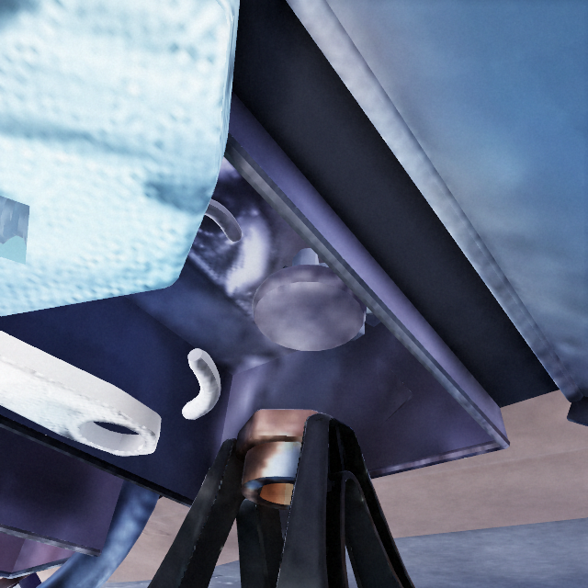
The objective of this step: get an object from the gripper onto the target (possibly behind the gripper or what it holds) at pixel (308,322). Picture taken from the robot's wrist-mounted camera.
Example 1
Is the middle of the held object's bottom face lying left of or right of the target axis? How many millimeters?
2.5 mm left
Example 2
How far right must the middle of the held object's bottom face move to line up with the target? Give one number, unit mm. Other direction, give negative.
2.5
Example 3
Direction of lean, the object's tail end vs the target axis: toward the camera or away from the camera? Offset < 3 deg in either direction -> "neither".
neither
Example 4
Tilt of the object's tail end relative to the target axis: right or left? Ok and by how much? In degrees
1 deg left
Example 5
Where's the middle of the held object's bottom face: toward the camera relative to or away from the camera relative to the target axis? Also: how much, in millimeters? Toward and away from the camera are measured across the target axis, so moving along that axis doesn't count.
13.1 mm away
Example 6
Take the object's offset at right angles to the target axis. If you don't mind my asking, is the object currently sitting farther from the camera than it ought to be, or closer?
farther
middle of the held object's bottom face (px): (292, 431)
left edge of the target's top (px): (253, 318)
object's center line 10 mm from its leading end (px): (288, 469)
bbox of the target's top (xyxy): [253, 284, 362, 353]
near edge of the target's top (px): (310, 284)
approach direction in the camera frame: [0.06, -0.74, 0.67]
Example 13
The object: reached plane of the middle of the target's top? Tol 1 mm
no
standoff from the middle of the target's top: 25.9 mm
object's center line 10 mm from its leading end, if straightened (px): (289, 469)
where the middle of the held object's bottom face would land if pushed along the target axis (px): (297, 349)
